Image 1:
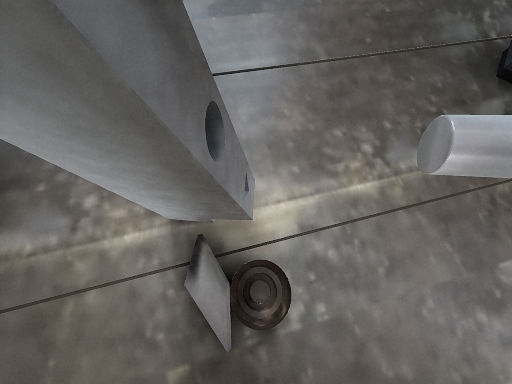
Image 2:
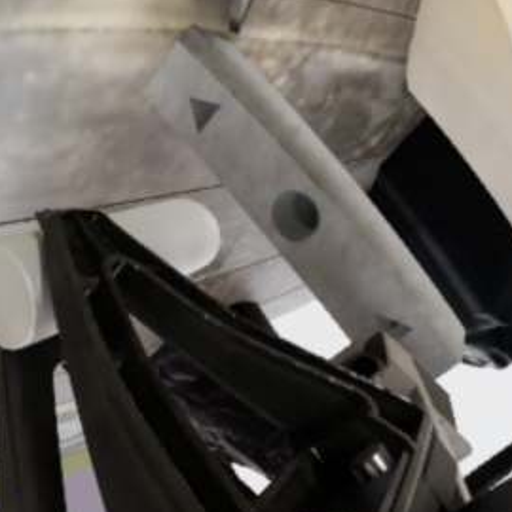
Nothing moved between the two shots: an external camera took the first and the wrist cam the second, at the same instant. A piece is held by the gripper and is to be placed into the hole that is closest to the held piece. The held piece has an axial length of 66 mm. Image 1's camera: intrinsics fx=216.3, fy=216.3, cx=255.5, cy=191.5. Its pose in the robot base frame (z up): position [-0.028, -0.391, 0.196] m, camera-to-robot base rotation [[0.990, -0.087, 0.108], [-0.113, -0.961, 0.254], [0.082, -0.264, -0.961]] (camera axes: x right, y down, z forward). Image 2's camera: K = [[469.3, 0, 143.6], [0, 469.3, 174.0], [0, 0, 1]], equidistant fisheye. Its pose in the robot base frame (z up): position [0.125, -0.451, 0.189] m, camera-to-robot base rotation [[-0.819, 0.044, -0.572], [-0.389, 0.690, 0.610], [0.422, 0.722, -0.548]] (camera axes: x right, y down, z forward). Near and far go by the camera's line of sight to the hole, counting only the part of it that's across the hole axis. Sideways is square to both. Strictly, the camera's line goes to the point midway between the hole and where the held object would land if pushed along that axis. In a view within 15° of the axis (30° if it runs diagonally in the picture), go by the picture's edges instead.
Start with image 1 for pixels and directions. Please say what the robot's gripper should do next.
Tilt the piece's rear end 4 degrees toward the top of the picture and 5 degrees further from the camera, pivoting on its leading end. Move the piece 5.6 mm toward the top of the picture and 4.6 mm nearer to the camera. Then guide it straight in.
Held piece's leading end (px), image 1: (431, 146)
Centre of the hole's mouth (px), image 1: (216, 133)
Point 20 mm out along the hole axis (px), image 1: (272, 132)
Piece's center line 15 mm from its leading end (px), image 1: (485, 148)
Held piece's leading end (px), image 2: (188, 233)
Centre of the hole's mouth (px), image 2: (294, 215)
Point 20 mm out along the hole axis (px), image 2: (275, 224)
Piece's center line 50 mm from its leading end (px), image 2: (65, 272)
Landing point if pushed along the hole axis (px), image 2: (288, 199)
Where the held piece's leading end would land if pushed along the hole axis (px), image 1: (221, 149)
